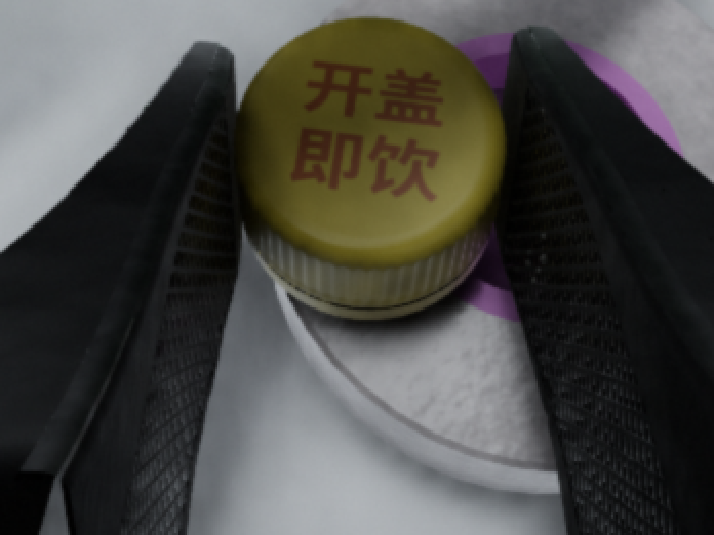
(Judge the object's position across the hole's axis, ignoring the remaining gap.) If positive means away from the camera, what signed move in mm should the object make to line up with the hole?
+10.3 mm
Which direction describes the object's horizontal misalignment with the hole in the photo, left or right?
Left
